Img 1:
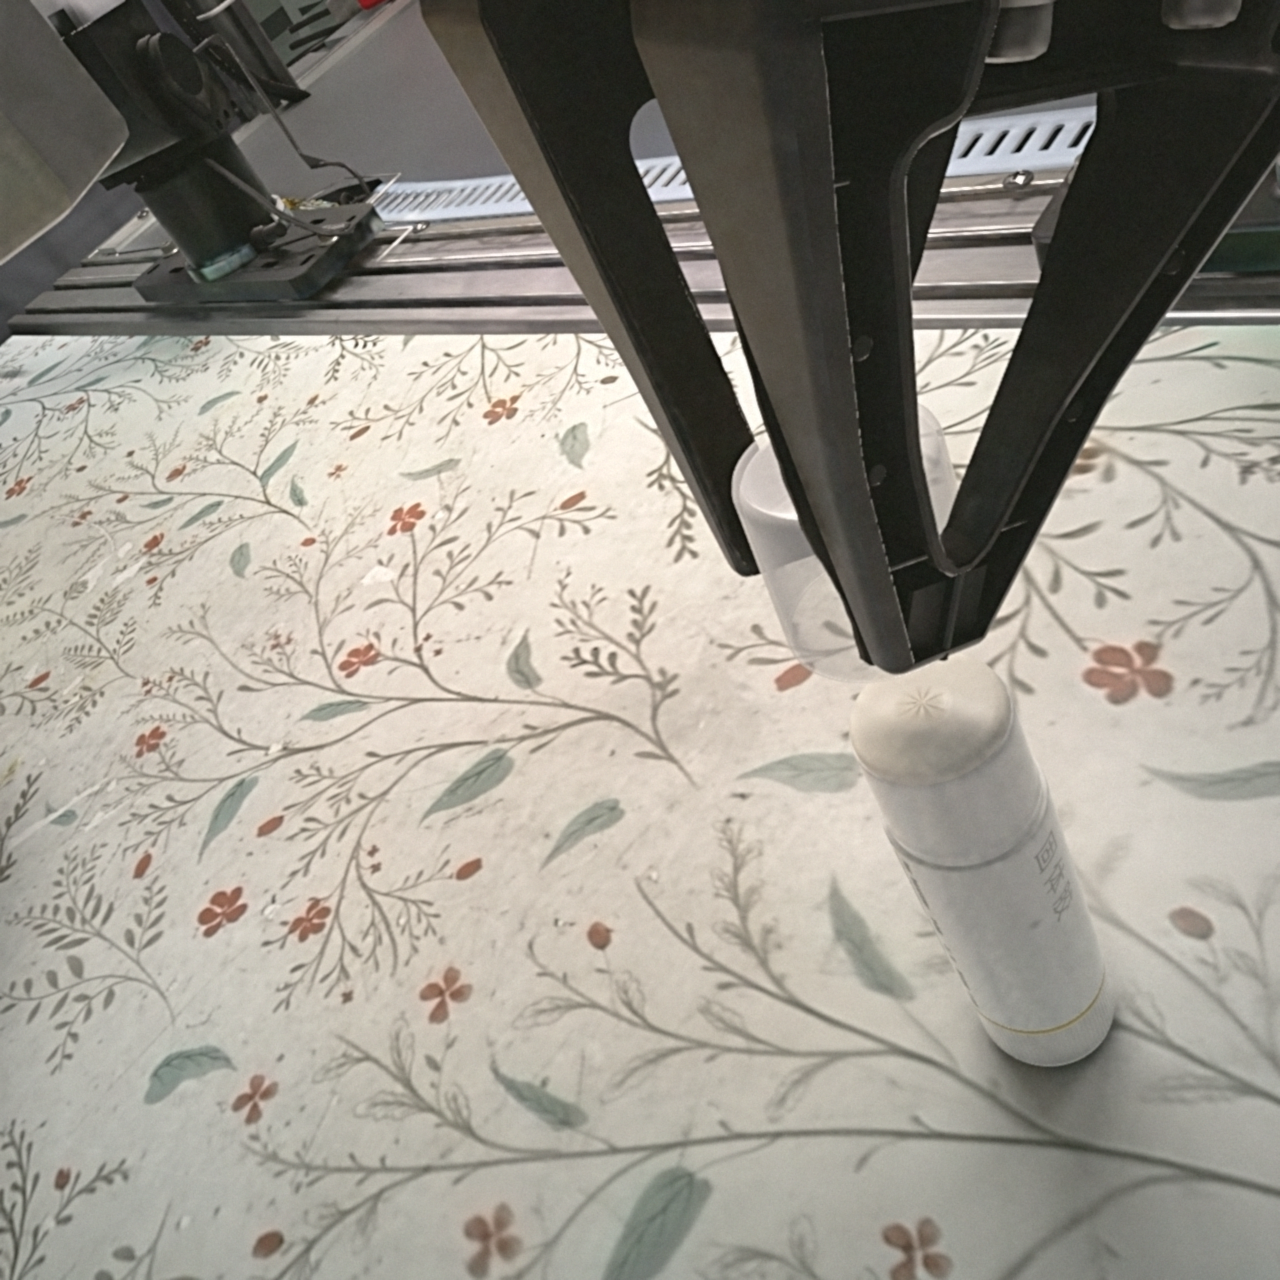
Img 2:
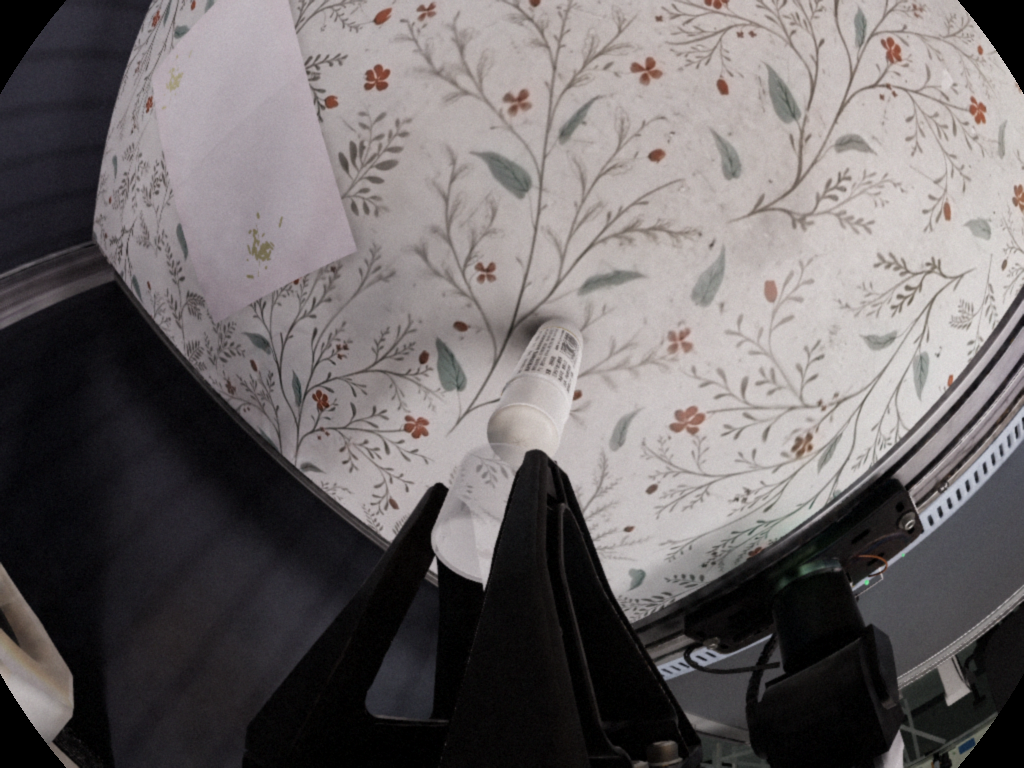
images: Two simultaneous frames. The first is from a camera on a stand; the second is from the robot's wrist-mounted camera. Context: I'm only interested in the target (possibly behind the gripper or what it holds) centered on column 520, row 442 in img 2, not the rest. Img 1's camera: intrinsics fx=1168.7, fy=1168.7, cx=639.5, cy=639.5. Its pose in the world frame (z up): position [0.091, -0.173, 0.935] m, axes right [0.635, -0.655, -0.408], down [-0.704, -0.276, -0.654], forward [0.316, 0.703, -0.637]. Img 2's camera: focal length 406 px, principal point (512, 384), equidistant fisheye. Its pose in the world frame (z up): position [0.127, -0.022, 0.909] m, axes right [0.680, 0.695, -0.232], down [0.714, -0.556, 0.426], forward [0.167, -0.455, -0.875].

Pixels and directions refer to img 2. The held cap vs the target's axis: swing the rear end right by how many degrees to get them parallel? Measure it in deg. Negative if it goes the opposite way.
-4

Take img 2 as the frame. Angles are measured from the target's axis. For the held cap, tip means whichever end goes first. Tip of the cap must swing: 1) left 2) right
2

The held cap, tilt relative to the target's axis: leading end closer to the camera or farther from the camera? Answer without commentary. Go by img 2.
Closer

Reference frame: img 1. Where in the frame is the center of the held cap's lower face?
(883, 610)

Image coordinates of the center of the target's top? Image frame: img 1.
(922, 702)

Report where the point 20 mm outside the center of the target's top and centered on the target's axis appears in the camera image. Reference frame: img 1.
(882, 606)

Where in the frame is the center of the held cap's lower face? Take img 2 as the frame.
(505, 481)

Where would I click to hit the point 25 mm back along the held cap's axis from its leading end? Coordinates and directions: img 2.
(483, 554)

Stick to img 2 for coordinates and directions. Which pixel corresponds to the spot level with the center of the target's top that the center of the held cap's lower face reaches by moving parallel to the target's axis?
(520, 442)

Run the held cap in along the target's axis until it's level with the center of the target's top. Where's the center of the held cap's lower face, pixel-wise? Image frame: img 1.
(921, 702)

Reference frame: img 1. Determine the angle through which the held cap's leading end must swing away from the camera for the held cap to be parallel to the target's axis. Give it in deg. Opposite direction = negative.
+3

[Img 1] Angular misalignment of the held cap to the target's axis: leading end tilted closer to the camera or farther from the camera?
Closer
